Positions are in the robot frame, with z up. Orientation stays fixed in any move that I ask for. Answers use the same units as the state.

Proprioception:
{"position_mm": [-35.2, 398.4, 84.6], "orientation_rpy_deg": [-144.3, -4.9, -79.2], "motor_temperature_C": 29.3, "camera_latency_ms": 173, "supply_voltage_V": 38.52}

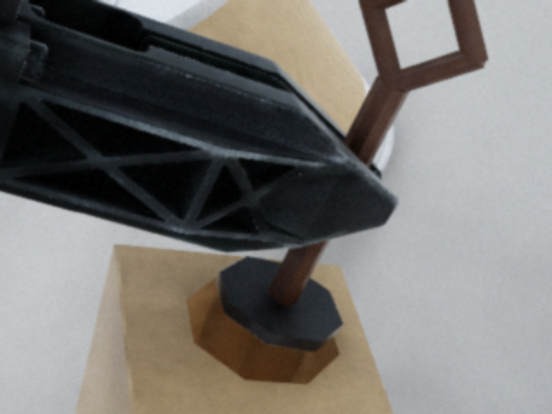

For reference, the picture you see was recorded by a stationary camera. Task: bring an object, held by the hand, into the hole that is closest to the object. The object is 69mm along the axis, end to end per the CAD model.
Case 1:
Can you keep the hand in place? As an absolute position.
[-35.2, 398.4, 84.6]
